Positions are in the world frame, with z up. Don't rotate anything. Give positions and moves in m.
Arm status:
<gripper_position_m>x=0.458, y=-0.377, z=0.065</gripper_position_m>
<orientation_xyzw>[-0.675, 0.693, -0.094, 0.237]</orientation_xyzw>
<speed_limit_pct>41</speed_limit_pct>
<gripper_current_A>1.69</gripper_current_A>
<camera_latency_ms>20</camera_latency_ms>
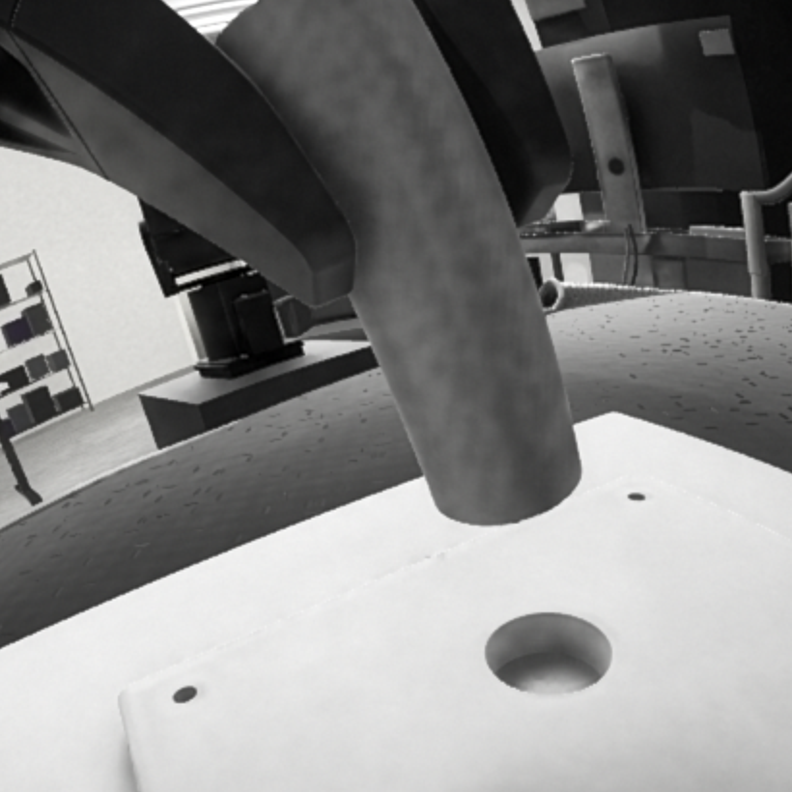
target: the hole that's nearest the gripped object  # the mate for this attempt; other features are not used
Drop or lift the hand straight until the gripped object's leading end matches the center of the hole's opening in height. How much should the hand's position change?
x=0.000, y=0.000, z=-0.026
